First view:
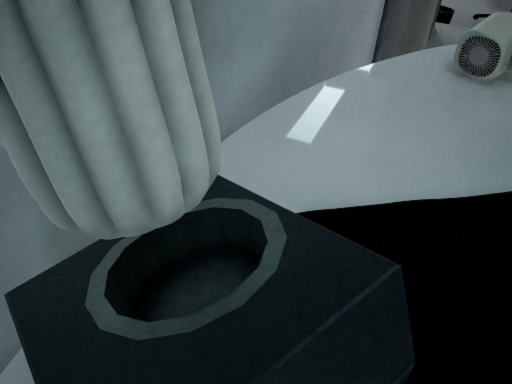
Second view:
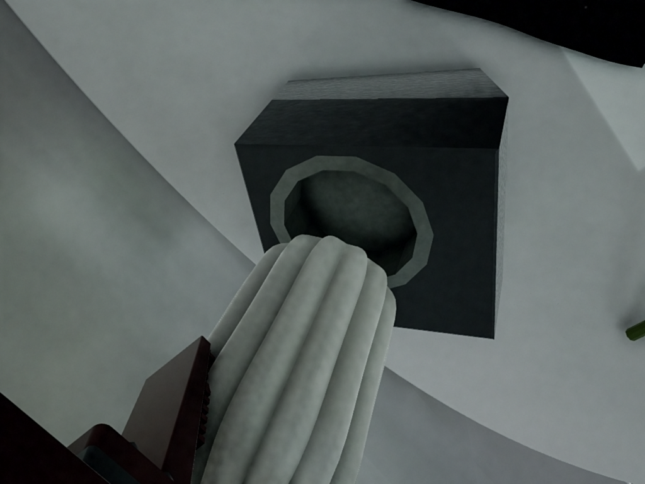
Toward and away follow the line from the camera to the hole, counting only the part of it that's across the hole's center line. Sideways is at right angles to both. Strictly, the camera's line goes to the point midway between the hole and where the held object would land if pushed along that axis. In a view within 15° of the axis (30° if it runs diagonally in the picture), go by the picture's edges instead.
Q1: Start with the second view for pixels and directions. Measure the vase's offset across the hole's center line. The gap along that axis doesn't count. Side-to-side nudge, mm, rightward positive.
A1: -2.5 mm
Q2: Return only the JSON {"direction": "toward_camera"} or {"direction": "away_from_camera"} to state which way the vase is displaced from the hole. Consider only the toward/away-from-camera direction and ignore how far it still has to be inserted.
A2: {"direction": "away_from_camera"}
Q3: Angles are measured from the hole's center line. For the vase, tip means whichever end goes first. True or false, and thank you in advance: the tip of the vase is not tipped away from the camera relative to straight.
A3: False
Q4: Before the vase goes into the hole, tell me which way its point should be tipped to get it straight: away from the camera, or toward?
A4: Toward
